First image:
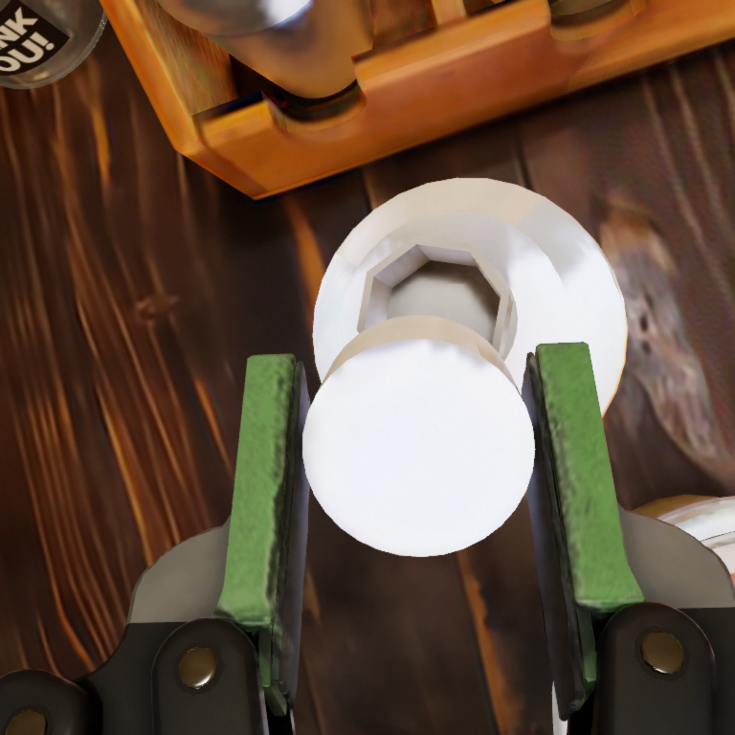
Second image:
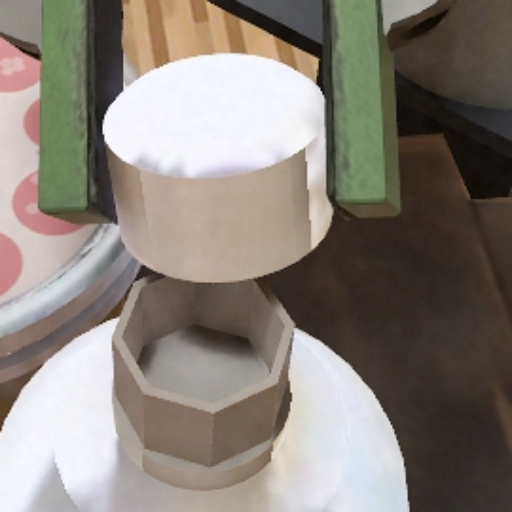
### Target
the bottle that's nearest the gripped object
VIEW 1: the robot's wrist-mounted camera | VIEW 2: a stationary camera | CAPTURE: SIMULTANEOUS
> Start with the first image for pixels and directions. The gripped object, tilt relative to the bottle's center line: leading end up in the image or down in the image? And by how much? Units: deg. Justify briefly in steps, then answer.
Leading end at [418, 412]
20 mm back along its center line: [417, 456]
If it were straight, that would be at [395, 418]
The difference has a component of 37.9 px down in the image
At about 7.16 px/mm, that's 37.9 / 7.16 = 5.3 mm
Its rear end leans asin(5.3 / 20) = 15° that way, so its leading end points up in the image
Final answer: Up, 15°
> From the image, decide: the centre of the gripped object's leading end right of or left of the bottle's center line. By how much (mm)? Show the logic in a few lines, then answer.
Leading end at [418, 412], bottle at [430, 312]
Gap along the axis ≈ 6.5 mm
Pushed straight on, it lands at [424, 410]
Its miss has a component of 7.1 px left
Scale that way ≈ 5.65 px/mm
Offset = 7.1 / 5.65 = 1.3 mm
Final answer: Left, 1.3 mm
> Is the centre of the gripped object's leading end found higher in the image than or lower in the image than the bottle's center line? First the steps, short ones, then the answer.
Leading end at [418, 412], bottle at [430, 312]
Gap along the axis ≈ 6.5 mm
Pushed straight on, it lands at [424, 410]
Its miss has a component of 98.2 px down in the image
Scale that way ≈ 5.69 px/mm
Offset = 98.2 / 5.69 = 17.3 mm
Final answer: Lower
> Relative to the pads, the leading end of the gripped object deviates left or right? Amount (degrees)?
Right, 1°
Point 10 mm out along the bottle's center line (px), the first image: [422, 306]
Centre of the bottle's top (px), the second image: [203, 331]
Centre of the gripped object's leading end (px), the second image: [225, 215]
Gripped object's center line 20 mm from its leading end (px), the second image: [213, 105]
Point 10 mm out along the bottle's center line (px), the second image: [205, 293]
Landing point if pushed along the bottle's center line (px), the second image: [223, 240]
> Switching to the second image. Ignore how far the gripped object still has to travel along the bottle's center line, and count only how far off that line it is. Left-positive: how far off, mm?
-2.4 mm
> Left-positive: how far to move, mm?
2.4 mm
